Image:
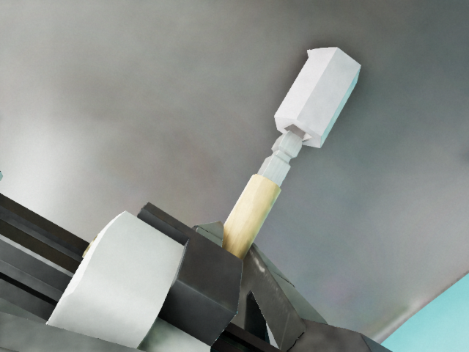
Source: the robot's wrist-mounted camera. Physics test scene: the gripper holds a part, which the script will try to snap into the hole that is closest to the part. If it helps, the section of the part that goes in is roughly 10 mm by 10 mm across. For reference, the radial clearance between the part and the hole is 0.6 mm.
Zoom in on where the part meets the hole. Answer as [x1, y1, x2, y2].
[240, 110, 340, 210]
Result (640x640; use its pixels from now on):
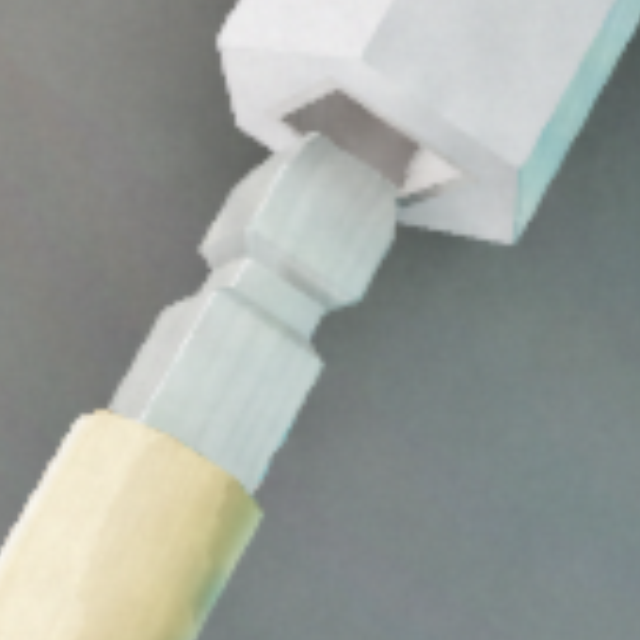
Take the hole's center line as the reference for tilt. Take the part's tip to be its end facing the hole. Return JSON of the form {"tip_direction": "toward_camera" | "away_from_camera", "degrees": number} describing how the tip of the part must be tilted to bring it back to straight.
{"tip_direction": "toward_camera", "degrees": 3}
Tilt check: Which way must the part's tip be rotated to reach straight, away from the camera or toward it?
The tip must be rotated 3° toward the camera.
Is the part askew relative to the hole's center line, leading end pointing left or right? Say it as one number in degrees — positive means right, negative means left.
0
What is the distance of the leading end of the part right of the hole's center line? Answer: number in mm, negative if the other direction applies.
-1
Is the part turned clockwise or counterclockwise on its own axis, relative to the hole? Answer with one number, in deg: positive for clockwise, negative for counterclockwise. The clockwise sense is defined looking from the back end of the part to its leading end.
0
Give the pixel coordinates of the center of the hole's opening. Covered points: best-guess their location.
[367, 145]
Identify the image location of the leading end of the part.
[336, 168]
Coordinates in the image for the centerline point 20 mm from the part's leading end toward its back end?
[210, 392]
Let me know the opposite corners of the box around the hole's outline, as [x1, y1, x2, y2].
[277, 87, 462, 198]
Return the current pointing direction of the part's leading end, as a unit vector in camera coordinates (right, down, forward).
[0.50, -0.84, 0.20]
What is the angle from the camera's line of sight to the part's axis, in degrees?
67
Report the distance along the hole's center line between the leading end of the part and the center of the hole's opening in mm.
2 mm
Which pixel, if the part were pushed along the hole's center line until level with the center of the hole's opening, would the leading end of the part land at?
[346, 151]
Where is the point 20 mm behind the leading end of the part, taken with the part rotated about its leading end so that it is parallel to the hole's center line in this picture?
[206, 394]
